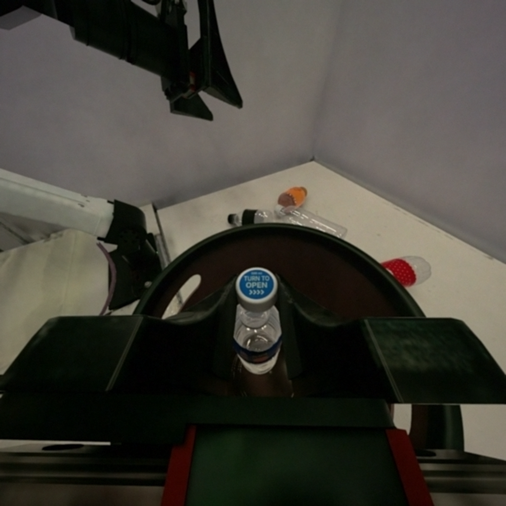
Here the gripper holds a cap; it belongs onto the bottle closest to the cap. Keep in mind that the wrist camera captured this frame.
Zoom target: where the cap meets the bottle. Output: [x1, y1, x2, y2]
[220, 270, 320, 370]
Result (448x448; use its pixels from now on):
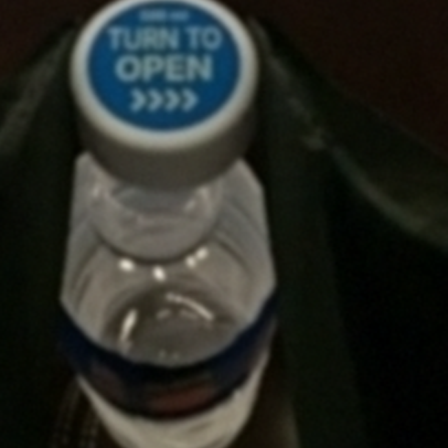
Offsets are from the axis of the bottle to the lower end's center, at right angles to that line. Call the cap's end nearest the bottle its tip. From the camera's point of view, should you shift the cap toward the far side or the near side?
The far side
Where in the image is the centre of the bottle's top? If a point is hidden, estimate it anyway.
x=151, y=160
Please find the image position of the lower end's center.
x=166, y=108
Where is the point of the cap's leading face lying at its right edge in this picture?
x=255, y=99
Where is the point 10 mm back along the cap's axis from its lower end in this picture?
x=164, y=77
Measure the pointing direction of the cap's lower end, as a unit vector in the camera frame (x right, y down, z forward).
[0.04, 0.67, 0.74]
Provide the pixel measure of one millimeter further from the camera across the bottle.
4.6
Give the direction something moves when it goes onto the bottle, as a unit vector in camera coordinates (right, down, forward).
[0.05, 0.65, 0.76]
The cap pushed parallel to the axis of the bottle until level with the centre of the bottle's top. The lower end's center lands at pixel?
x=171, y=178
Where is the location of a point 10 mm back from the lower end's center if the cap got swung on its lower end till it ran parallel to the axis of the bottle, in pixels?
x=163, y=79
